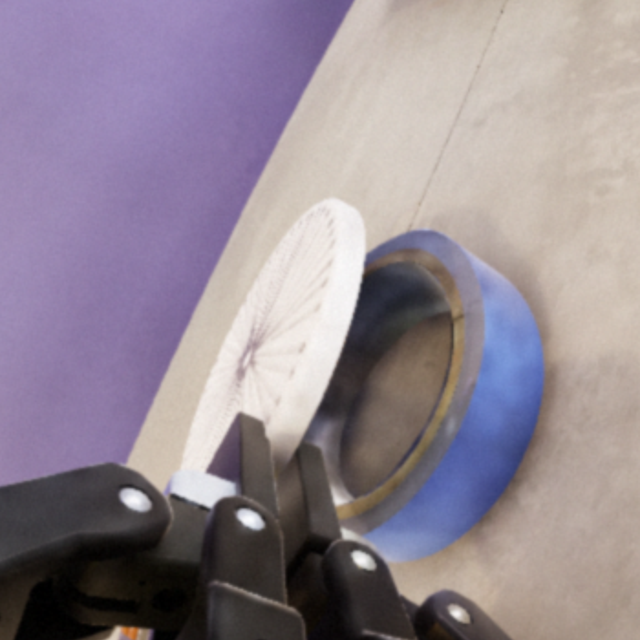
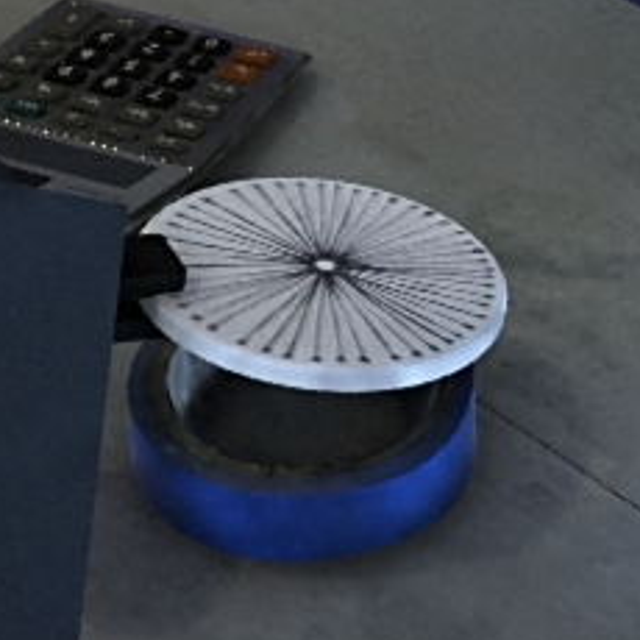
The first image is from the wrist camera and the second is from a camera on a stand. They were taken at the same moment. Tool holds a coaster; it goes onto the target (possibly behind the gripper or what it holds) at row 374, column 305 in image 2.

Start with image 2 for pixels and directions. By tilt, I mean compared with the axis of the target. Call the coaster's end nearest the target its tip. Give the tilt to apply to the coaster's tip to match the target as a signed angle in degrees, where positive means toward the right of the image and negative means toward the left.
+7°
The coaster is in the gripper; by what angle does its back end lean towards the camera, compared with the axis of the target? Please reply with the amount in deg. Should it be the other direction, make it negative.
-7
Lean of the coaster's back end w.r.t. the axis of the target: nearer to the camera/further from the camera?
Further
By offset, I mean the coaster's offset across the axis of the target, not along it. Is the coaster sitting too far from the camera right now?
Yes
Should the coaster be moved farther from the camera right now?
No
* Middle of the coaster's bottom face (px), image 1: [271, 370]
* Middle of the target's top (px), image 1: [355, 377]
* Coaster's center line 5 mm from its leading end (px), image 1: [255, 363]
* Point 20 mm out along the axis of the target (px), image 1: [298, 349]
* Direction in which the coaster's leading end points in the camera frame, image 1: [0.88, 0.40, 0.28]
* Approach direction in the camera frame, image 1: [0.81, 0.38, 0.44]
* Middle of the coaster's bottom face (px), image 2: [321, 288]
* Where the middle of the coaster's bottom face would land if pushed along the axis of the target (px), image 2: [321, 338]
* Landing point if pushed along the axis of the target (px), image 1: [321, 393]
